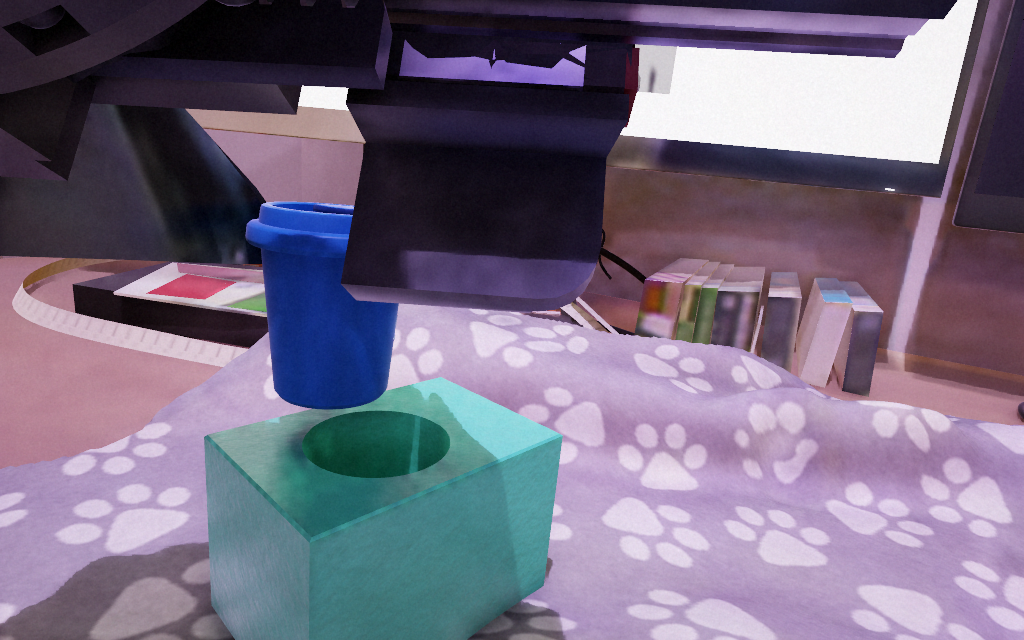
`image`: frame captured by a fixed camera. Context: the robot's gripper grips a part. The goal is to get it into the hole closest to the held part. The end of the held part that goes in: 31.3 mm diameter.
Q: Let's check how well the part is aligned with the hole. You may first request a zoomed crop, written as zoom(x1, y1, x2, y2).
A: zoom(70, 200, 510, 640)
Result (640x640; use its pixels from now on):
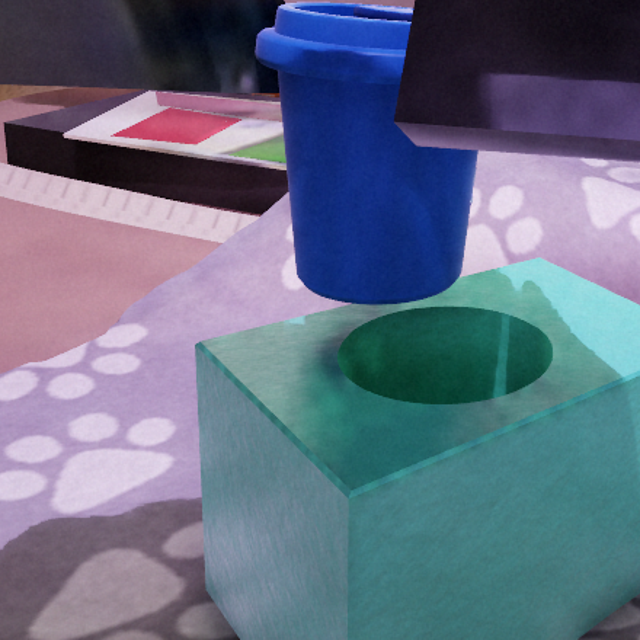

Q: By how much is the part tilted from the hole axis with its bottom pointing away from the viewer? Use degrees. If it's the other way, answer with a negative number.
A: -1

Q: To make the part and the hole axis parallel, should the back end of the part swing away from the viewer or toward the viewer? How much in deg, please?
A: toward, 1°

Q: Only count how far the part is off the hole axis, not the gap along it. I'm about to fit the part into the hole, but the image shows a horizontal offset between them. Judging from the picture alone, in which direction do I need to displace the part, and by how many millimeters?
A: Right, 11 mm.

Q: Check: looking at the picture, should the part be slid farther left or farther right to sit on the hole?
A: Farther right

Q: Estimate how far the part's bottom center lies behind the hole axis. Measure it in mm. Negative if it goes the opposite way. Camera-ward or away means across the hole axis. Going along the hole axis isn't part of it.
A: 12

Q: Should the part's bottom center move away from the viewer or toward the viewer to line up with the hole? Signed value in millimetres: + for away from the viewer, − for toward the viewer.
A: -12
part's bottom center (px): (381, 276)
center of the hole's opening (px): (448, 349)
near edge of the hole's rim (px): (451, 404)
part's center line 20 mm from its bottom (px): (384, 163)
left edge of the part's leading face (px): (297, 276)
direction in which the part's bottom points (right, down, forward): [-0.10, 0.97, 0.24]
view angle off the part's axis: 69°
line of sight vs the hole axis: 63°
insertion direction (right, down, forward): [-0.09, 0.96, 0.25]
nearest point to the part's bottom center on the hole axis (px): (450, 304)
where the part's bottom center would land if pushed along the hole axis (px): (380, 318)
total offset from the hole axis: 17 mm
